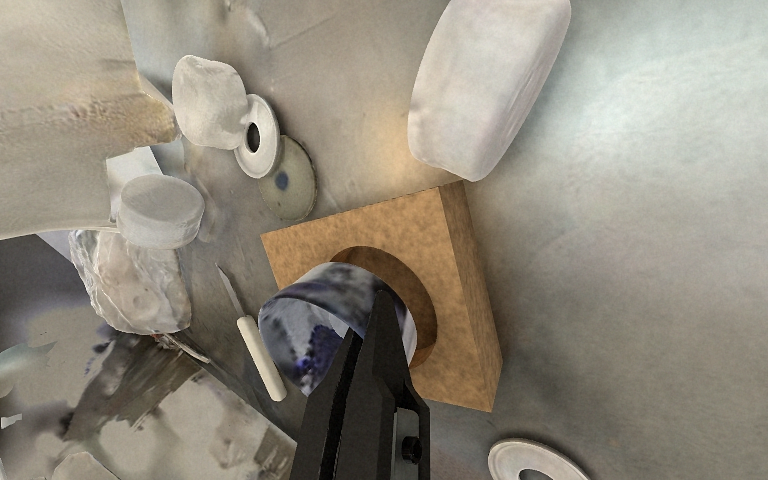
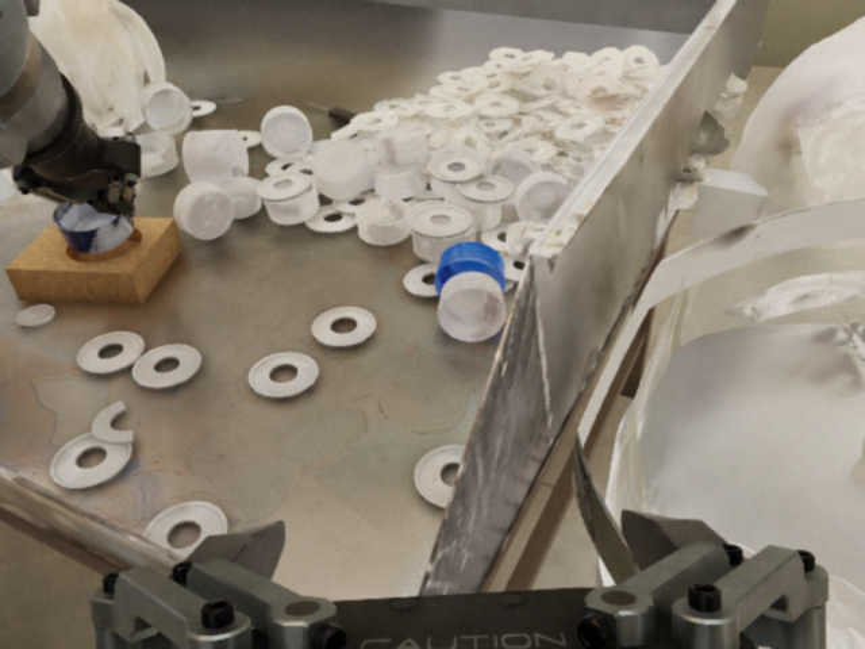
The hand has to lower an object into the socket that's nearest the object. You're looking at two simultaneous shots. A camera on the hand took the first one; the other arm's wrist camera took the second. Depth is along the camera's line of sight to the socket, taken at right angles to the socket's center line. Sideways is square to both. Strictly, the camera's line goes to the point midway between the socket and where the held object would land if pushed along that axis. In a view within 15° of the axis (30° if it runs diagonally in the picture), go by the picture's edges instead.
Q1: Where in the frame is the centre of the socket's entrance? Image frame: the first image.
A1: (372, 310)

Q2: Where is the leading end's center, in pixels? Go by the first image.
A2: (357, 315)

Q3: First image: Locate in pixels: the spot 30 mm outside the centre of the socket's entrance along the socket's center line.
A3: (330, 347)

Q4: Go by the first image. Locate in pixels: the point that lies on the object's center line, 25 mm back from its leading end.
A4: (324, 358)

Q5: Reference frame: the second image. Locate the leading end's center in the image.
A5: (101, 232)

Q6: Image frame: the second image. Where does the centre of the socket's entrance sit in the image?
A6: (104, 243)

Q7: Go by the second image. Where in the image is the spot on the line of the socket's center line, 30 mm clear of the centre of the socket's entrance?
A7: (94, 213)

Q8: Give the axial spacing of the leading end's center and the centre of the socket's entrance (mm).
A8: 9 mm

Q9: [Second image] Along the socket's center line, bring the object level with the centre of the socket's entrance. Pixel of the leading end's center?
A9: (104, 241)

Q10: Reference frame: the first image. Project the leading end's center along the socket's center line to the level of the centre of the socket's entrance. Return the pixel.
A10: (368, 305)
